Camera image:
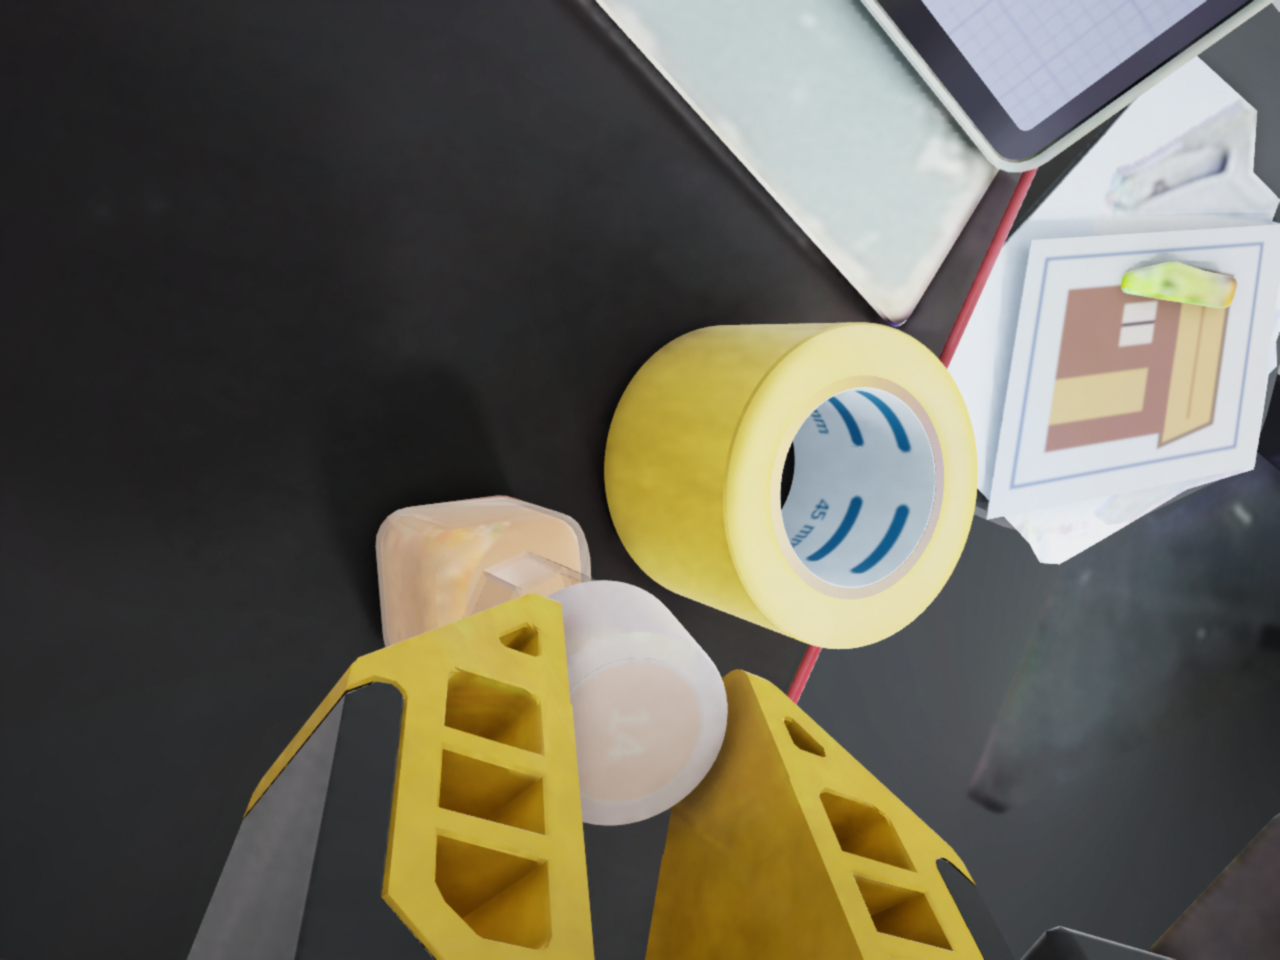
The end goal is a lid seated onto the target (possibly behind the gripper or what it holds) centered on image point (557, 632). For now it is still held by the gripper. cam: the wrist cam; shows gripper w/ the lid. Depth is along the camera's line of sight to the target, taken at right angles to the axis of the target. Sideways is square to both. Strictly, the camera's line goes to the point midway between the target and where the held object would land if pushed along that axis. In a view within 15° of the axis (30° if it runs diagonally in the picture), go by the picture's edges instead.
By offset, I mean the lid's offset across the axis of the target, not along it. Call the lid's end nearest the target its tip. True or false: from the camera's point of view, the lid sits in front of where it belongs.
True
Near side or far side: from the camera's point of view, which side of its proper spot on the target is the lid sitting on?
Near side
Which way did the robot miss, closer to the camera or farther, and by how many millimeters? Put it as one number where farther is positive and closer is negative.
-7 mm
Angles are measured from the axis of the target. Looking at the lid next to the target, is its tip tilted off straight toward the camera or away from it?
Its tip is tilted off away from the camera.
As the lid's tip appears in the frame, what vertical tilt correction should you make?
Tip tilted down
